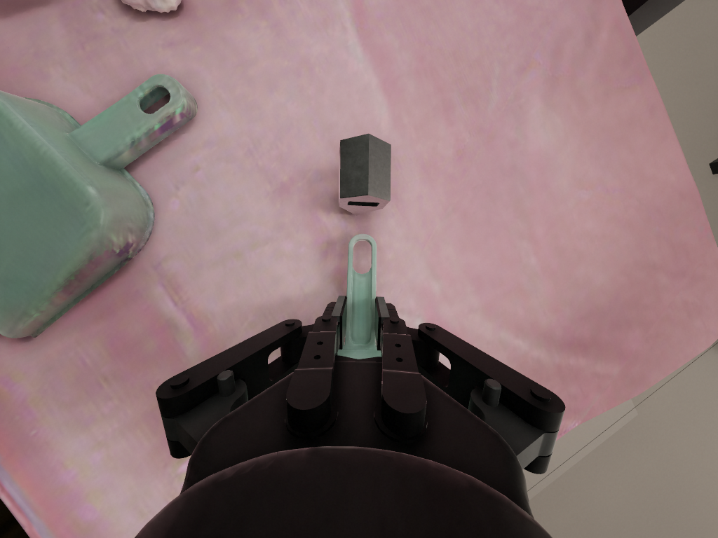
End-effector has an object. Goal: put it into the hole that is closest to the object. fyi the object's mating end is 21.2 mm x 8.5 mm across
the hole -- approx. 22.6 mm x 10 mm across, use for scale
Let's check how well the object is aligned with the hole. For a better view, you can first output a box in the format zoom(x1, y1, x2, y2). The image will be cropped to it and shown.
zoom(260, 140, 460, 340)
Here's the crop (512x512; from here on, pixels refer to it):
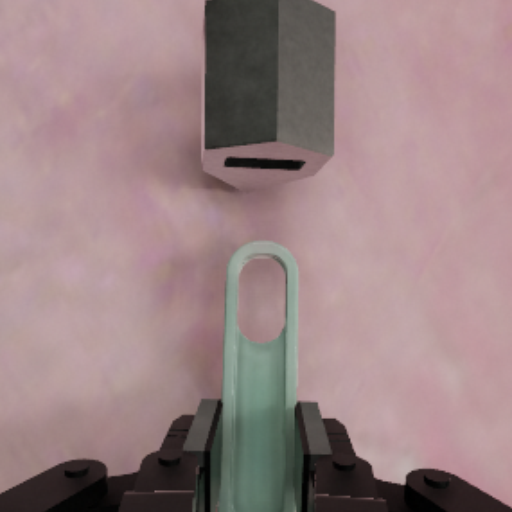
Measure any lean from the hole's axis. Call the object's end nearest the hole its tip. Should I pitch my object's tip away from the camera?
No.
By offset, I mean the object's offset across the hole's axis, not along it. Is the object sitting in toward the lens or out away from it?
out
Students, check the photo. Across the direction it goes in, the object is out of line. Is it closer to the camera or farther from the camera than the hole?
Farther
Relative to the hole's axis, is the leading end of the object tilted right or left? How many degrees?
Right, 1°
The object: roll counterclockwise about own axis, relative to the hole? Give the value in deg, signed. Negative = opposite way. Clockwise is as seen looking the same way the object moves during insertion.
9
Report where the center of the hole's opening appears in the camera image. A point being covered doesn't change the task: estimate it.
(264, 163)
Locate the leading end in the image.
(262, 242)
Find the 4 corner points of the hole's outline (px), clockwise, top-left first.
(226, 156), (307, 160), (299, 170), (223, 166)
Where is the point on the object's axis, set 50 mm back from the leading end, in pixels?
(259, 414)
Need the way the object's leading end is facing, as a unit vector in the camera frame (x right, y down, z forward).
[0.02, -1.00, 0.02]
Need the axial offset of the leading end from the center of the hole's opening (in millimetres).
22 mm
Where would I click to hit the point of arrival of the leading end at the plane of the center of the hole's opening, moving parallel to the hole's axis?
(263, 167)
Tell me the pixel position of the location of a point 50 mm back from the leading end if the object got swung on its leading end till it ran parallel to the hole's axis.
(261, 413)
